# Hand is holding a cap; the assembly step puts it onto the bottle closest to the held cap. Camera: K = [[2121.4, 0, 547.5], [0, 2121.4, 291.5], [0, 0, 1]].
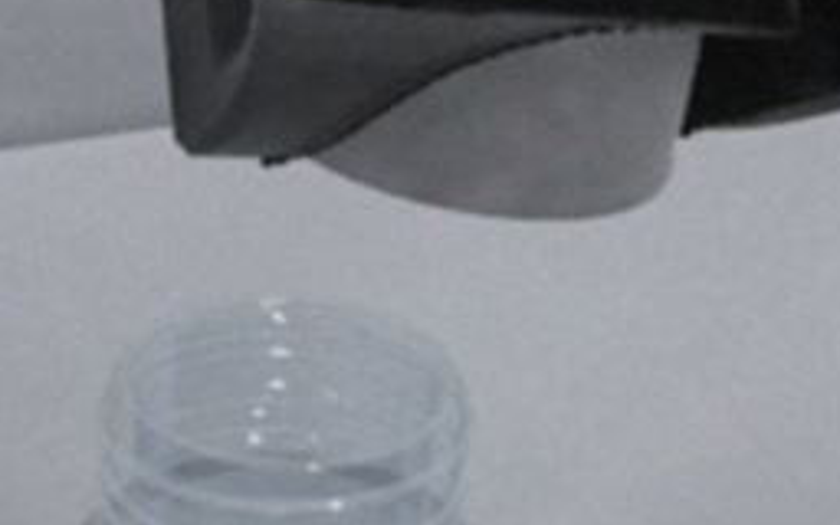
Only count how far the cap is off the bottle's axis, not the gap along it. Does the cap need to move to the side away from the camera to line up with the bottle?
No
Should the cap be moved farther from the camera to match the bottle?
No
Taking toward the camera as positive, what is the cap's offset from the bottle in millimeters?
-12.2 mm
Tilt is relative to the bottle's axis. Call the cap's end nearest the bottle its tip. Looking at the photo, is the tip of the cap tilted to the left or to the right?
To the left.
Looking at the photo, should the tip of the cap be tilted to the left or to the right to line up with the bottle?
To the right.
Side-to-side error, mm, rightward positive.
11.6 mm
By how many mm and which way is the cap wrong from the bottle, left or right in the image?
11.6 mm right
